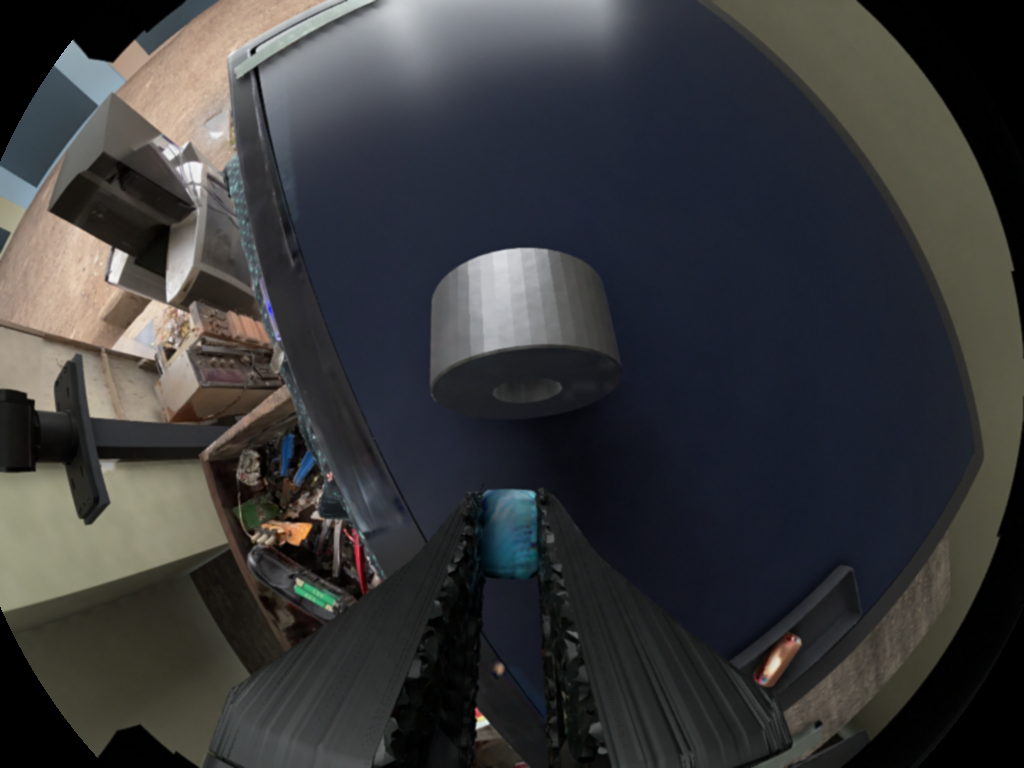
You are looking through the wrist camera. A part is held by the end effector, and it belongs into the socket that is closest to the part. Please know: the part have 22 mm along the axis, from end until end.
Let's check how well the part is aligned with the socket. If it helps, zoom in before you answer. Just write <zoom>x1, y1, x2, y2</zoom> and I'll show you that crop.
<zoom>280, 370, 660, 750</zoom>
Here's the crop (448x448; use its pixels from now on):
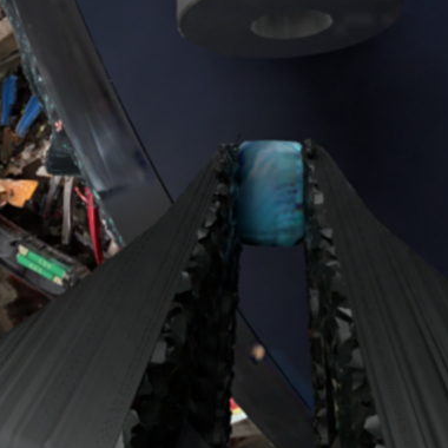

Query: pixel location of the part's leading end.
[271, 143]

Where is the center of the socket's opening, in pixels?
[291, 25]

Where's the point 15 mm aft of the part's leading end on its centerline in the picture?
[271, 211]

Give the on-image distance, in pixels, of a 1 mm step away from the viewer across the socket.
1.4

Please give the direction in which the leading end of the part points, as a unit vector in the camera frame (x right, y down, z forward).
[0.01, -0.93, 0.37]

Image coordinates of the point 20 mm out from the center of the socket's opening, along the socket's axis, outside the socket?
[299, 103]

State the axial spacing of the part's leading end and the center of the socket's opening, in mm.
30

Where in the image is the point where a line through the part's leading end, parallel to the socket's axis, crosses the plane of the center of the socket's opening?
[262, 16]

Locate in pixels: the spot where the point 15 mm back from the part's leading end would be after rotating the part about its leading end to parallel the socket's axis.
[277, 211]

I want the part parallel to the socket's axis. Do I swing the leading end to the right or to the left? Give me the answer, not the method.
Left

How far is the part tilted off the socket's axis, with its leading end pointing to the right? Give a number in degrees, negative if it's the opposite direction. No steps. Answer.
+5

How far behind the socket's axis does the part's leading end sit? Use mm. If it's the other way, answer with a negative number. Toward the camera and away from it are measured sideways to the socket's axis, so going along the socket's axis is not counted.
-8

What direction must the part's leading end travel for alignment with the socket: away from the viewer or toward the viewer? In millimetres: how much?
8 mm away
